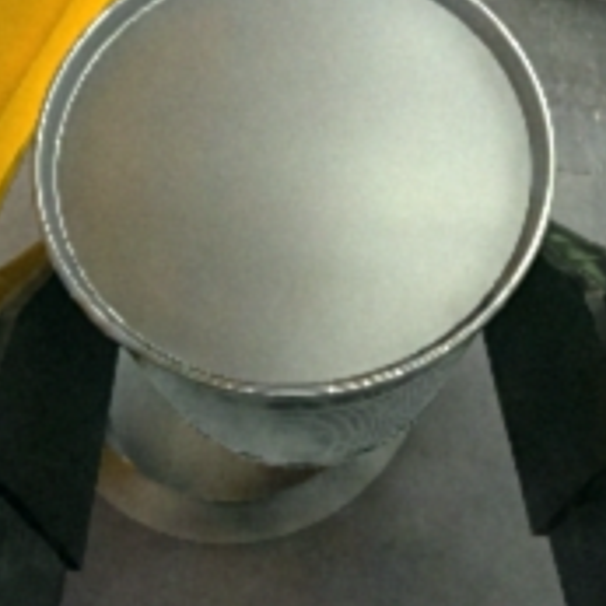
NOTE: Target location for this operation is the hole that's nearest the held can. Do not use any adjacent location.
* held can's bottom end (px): (300, 285)
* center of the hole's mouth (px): (237, 320)
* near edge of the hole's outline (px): (264, 496)
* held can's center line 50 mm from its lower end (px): (294, 174)
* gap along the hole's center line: 19 mm
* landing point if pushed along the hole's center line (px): (302, 318)
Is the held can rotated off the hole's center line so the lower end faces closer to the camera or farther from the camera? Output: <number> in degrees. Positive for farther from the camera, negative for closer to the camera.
5
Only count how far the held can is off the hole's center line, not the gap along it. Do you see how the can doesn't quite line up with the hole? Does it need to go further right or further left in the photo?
It needs to go further left.
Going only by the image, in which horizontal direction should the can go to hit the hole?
Leftward
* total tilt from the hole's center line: 5°
